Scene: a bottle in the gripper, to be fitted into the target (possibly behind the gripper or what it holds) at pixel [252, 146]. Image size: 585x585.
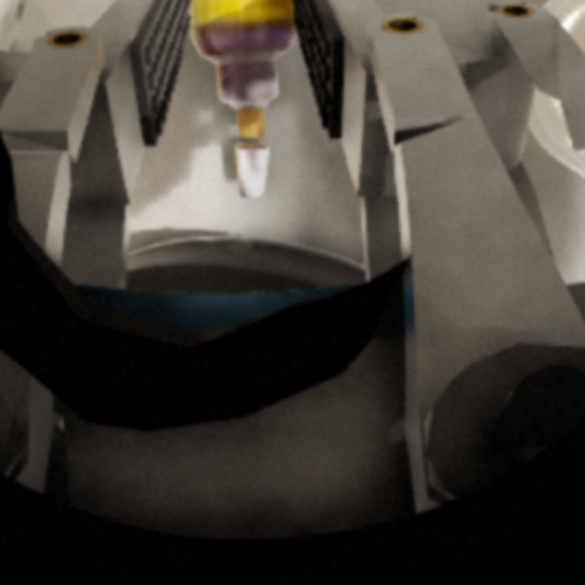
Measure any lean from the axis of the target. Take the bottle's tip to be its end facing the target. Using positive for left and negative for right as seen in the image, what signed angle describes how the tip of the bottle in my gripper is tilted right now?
-5°

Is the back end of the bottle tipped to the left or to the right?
left
